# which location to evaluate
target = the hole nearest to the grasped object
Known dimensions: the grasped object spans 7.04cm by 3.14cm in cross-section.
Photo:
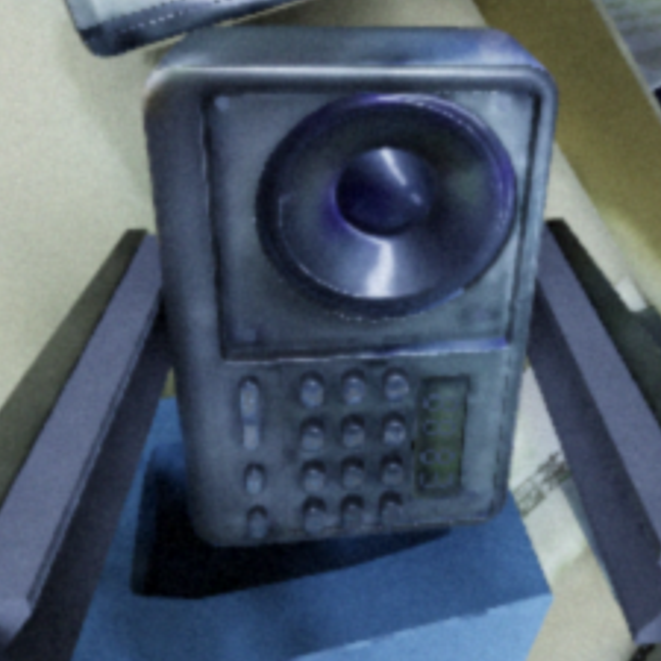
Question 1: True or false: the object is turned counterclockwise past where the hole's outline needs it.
False
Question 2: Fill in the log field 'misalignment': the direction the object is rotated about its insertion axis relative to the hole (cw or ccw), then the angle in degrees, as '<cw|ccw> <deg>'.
cw 9
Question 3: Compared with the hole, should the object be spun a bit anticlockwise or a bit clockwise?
anticlockwise
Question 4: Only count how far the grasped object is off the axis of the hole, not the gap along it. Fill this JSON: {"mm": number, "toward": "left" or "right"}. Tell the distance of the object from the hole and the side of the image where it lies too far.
{"mm": 12.0, "toward": "right"}
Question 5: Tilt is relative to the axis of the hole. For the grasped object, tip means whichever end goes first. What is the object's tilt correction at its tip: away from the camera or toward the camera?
The tip needs 3° away from the camera.
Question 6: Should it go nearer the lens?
Yes
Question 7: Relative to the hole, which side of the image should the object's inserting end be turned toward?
Left
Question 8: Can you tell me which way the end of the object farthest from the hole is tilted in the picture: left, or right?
Left
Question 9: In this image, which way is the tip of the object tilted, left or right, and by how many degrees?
Right, 7 degrees
